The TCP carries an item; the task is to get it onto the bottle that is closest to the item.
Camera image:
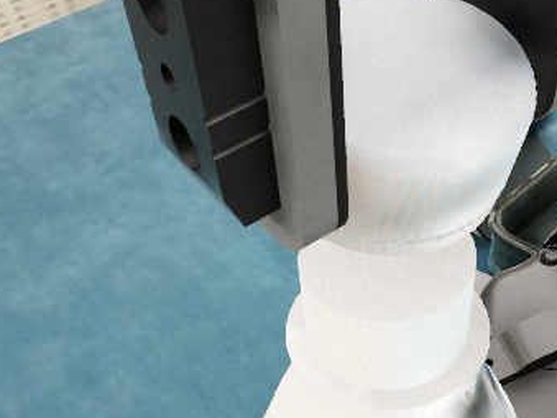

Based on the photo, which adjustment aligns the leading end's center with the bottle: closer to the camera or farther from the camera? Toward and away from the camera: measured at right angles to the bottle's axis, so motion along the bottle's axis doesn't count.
closer
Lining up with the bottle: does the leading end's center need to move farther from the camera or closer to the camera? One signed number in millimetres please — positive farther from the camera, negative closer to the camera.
-8.9
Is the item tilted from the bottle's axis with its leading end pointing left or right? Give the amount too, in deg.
8° left
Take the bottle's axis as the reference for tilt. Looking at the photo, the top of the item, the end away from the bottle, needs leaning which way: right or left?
left
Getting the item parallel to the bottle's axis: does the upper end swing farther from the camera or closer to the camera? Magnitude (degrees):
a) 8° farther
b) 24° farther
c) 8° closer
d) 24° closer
a
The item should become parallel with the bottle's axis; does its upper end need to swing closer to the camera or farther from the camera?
farther
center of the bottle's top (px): [385, 254]
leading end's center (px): [384, 165]
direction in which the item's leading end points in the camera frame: [-0.02, 0.49, 0.87]
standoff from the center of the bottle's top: 8.6 mm
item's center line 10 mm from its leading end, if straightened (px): [384, 103]
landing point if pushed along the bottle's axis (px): [384, 211]
